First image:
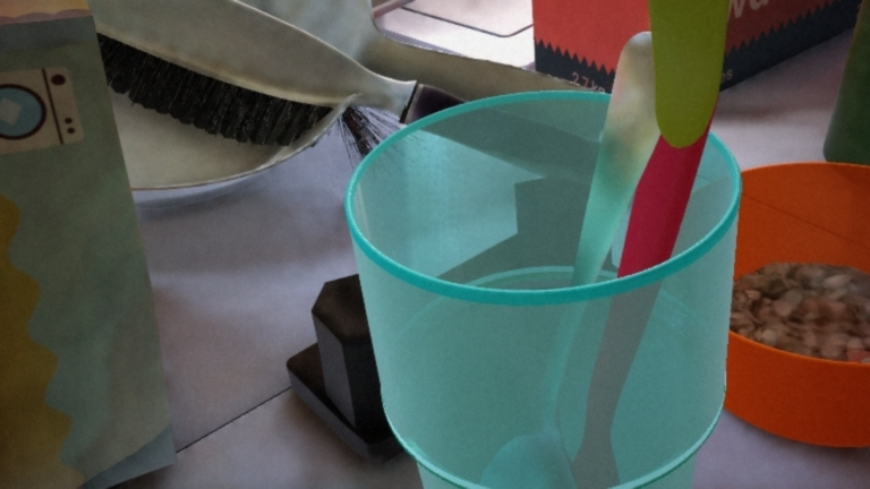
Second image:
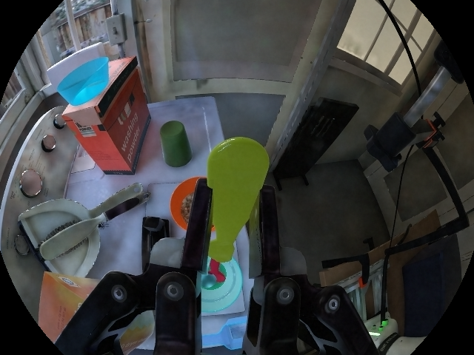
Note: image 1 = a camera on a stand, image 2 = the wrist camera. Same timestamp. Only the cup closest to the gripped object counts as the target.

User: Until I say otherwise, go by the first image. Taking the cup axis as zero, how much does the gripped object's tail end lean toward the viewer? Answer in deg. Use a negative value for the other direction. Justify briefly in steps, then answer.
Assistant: If it were straight, the gripped object would be seen about 61° from end-on
It's seen about 68° from end-on
Its tail end leans 68 - 61 = 7° away from the viewer, so its leading end points toward the viewer
Answer: -7
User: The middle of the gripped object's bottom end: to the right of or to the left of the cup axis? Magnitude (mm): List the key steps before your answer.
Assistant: Leading end at (673, 146), cup at (538, 177)
Gap along the axis ≈ 6.0 mm
Pushed straight in, it lands at (672, 171)
Its miss has a component of 134.3 px to the right
Scale that way ≈ 4.66 px/mm
Offset = 134.3 / 4.66 = 28.8 mm
Answer: 28.8 mm right
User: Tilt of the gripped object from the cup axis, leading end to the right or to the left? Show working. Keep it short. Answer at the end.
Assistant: Leading end at (673, 146)
20 mm back along its center line: (689, 55)
If it were straight, that would be at (675, 59)
The difference has a component of 14.5 px to the right
At about 5.08 px/mm, that's 14.5 / 5.08 = 2.9 mm
Its tail end leans asin(2.9 / 20) = 8° that way, so its leading end points to the left
Answer: left
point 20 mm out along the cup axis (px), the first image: (533, 94)
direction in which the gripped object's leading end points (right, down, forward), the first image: [-0.05, 0.88, 0.48]
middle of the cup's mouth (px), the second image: (207, 279)
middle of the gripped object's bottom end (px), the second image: (221, 262)
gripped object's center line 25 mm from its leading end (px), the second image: (223, 257)
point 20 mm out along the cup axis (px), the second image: (206, 281)
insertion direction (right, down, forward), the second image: [-0.13, 0.49, 0.86]
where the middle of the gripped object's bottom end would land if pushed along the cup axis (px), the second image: (221, 262)
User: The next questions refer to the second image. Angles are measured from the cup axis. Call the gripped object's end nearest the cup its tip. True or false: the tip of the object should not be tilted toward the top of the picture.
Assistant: False
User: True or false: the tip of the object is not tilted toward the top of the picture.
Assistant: True
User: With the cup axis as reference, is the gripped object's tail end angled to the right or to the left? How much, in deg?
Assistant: 0°
